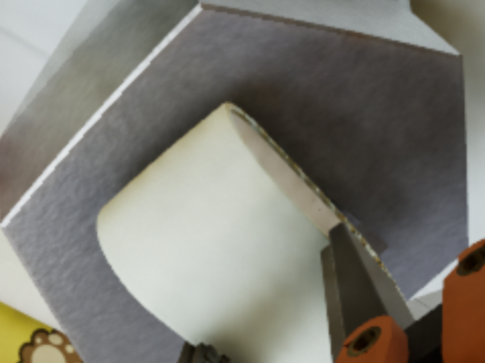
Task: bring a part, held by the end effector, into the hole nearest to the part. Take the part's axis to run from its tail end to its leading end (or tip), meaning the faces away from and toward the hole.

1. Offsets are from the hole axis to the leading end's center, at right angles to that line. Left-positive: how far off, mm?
2.6 mm

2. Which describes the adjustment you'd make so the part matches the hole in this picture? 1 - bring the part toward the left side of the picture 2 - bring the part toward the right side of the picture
2

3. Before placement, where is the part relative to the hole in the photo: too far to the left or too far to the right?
It's too far to the left.

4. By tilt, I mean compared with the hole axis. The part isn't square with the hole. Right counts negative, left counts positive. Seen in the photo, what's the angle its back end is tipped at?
4.9°

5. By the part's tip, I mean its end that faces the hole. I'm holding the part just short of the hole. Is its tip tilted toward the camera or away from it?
Away from the camera.

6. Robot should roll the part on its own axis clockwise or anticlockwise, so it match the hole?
anticlockwise

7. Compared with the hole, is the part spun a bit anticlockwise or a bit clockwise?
clockwise

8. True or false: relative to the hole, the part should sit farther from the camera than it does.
True
